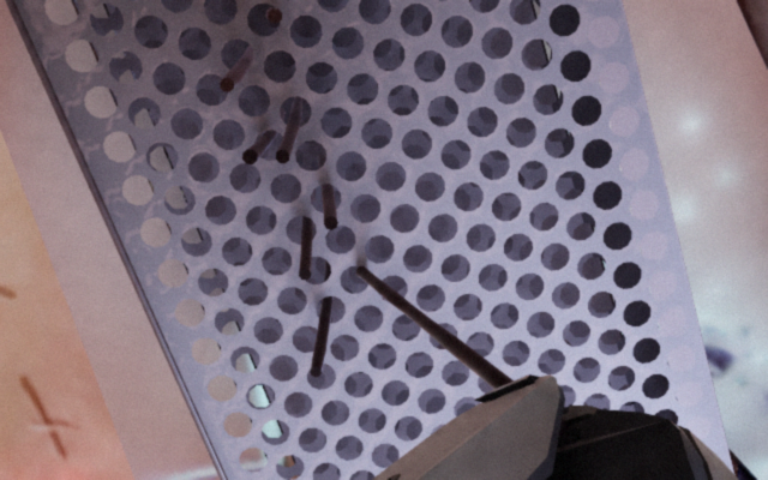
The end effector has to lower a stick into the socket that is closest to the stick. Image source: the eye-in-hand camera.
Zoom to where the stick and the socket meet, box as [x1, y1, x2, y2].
[290, 210, 410, 330]
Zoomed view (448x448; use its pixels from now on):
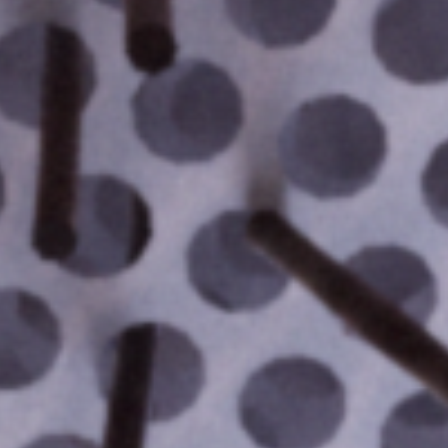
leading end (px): (266, 230)
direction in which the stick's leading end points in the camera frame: [-0.26, -0.15, 0.95]
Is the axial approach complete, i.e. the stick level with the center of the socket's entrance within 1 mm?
yes
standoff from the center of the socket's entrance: 0.9 mm
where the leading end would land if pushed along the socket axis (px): (265, 226)
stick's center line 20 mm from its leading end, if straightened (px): (281, 327)
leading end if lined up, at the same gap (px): (241, 265)
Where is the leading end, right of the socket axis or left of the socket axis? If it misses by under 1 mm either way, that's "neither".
right
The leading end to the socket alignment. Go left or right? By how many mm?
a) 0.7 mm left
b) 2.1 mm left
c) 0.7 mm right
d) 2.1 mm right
b
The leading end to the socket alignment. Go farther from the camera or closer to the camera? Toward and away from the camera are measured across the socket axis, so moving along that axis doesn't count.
farther
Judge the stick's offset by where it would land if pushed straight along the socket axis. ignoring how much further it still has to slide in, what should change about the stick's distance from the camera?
make it farther
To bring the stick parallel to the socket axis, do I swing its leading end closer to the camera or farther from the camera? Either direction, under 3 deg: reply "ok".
closer
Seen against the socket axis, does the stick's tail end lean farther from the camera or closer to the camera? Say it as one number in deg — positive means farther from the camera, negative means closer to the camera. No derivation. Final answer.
-5.9
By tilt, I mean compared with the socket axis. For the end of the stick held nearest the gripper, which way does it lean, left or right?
right
